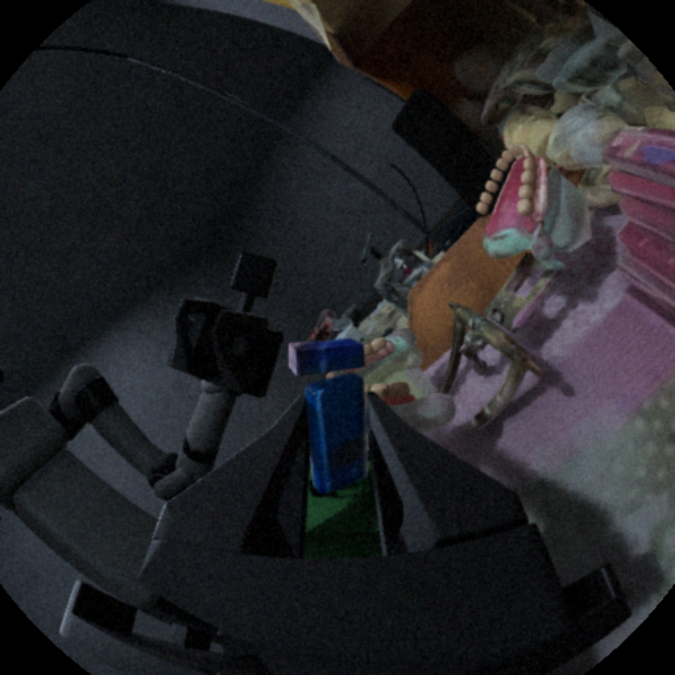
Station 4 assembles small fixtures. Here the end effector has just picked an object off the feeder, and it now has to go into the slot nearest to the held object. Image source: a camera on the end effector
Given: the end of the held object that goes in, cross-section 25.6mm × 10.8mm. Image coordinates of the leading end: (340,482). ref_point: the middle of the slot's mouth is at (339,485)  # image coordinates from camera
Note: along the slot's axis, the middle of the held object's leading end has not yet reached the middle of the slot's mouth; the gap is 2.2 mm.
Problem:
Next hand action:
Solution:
Roll the object 23.5 degrees clockwise, as seen from its rear end. Then push it straight in.
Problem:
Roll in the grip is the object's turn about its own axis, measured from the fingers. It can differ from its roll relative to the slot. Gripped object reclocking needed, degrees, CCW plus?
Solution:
-30.9°
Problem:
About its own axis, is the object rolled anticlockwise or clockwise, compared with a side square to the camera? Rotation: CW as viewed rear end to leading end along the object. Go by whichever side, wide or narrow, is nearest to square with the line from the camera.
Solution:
anticlockwise
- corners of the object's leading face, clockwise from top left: (311,485), (356,468), (367,479), (321,498)
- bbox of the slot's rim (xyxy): [309, 474, 370, 496]
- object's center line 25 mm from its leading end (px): (341,439)
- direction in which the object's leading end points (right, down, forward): [-0.03, 0.97, 0.25]
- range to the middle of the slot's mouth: 13.9 cm
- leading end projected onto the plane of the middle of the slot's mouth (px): (339,485)
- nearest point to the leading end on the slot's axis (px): (339,482)
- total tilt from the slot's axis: 1.7 degrees
